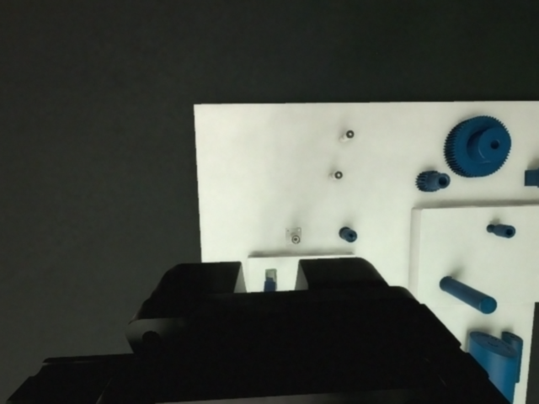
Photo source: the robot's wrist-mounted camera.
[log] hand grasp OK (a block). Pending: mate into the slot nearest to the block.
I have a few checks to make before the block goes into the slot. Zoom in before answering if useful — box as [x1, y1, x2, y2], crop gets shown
[220, 220, 320, 320]
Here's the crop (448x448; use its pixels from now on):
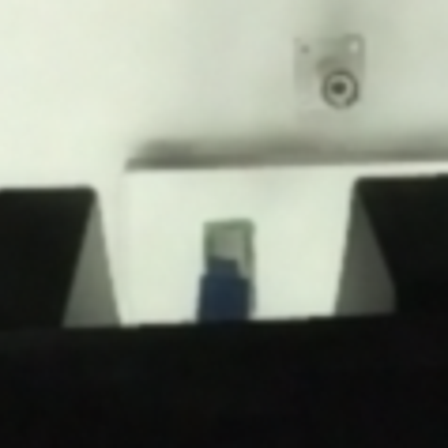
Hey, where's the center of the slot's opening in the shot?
(230, 268)
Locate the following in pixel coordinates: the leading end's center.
(217, 301)
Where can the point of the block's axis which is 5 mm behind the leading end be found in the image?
(217, 315)
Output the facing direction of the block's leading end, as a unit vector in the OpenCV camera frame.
[-0.02, -0.06, 1.00]
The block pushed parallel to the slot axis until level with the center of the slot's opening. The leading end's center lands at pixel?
(214, 233)
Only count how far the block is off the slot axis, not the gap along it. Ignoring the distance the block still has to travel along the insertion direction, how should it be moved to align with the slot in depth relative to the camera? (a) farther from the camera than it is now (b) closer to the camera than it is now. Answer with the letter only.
a
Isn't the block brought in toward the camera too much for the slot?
Yes
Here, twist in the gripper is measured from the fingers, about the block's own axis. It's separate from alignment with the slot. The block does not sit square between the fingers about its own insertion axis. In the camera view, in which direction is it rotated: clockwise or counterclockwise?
Clockwise
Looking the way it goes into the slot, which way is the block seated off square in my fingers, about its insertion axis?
Clockwise
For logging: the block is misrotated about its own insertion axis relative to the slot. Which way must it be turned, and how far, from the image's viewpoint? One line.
counterclockwise 8 degrees
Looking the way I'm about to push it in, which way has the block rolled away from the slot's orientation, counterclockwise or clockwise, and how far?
Clockwise, 8°.
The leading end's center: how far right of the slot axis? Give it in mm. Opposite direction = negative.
-3.2
